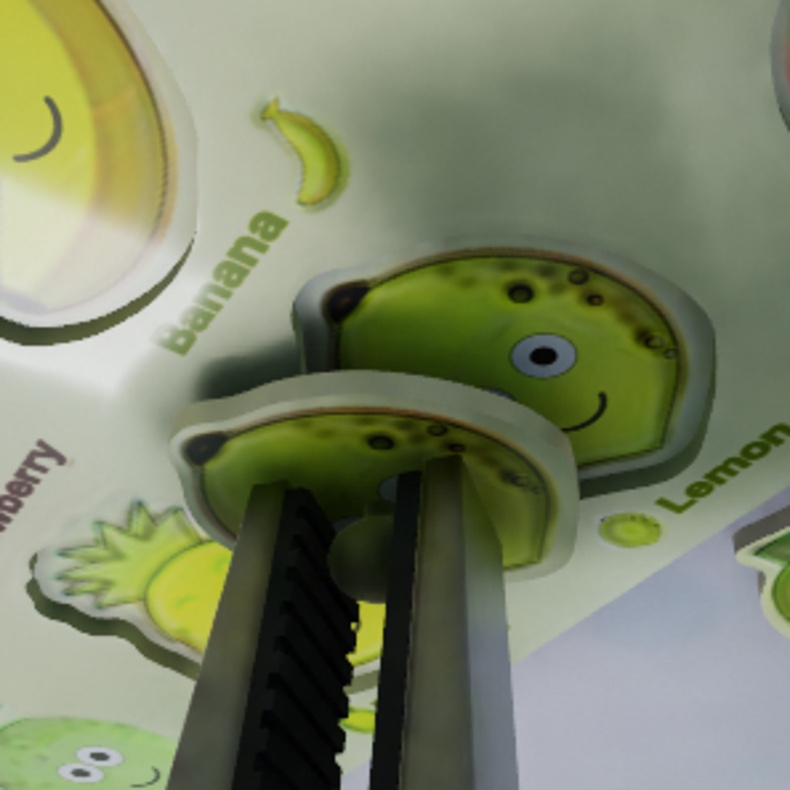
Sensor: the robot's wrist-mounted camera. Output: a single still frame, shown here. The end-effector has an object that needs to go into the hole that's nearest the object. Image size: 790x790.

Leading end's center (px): [384, 485]
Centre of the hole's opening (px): [508, 383]
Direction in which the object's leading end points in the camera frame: [0.00, -0.75, 0.66]
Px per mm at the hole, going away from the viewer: 5.3
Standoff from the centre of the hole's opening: 5 mm
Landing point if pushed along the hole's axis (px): [387, 451]

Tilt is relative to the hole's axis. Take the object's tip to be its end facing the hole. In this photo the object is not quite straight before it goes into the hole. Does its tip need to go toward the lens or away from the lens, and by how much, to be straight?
Away from the lens, 4.9°

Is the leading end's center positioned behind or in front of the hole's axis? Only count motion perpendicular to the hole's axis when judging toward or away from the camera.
Behind
